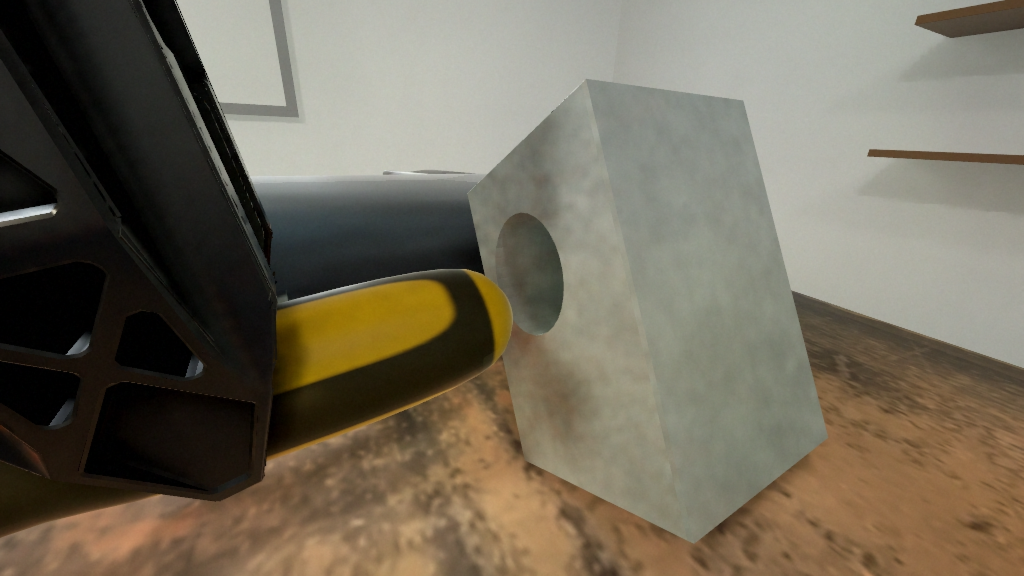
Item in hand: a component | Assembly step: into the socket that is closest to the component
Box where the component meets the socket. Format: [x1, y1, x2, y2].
[250, 50, 700, 500]
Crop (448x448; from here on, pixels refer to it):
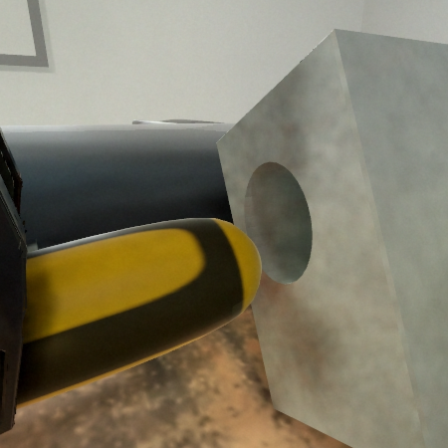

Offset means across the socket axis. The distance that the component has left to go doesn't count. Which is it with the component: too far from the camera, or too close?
Too far from the camera, 7.5 mm.

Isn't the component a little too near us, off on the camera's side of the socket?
No

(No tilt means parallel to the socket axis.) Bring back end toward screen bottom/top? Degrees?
Toward screen top, 4°

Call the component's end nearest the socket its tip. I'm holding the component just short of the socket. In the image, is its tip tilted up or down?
Up

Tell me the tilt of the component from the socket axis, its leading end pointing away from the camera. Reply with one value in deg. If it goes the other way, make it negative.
-2
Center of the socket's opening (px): (273, 224)
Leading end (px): (254, 256)
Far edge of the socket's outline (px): (246, 231)
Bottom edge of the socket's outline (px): (285, 284)
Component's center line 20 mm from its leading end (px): (170, 282)
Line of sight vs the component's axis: 64 degrees
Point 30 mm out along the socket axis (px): (132, 248)
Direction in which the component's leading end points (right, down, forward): [0.85, -0.24, 0.46]
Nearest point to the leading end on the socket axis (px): (264, 225)
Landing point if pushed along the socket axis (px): (262, 255)
